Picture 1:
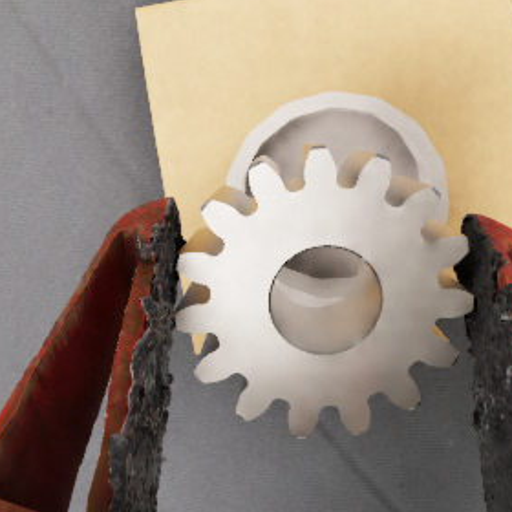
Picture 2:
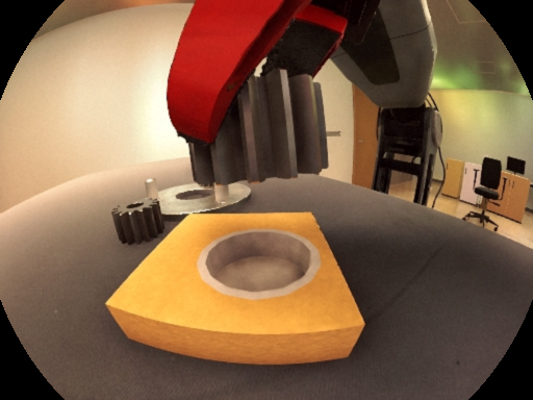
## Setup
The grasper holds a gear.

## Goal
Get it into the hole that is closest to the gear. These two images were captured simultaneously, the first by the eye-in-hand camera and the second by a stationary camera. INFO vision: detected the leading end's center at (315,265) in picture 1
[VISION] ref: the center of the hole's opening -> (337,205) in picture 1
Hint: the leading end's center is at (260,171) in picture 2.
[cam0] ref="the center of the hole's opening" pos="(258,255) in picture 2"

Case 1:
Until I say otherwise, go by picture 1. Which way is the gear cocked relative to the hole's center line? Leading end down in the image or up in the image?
down

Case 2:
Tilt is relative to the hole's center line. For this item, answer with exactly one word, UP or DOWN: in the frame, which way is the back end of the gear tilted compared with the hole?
UP
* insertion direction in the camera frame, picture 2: [0.03, 0.95, 0.30]
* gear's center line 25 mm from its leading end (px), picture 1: (325,300)

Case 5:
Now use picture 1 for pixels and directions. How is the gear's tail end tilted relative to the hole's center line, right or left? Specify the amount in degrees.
right, 1°
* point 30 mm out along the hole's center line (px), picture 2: (254,184)

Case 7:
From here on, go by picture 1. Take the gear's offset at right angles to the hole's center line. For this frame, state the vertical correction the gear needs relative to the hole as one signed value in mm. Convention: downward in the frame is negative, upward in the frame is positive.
+3.8 mm

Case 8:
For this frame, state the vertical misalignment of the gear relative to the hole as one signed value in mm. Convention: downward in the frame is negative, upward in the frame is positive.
-3.8 mm
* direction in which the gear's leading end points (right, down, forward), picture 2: [0.10, 0.96, 0.26]
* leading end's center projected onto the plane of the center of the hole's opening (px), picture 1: (309,221)
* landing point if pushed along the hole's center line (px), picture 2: (264,264)
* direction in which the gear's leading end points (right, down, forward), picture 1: [0.05, 0.07, 1.00]
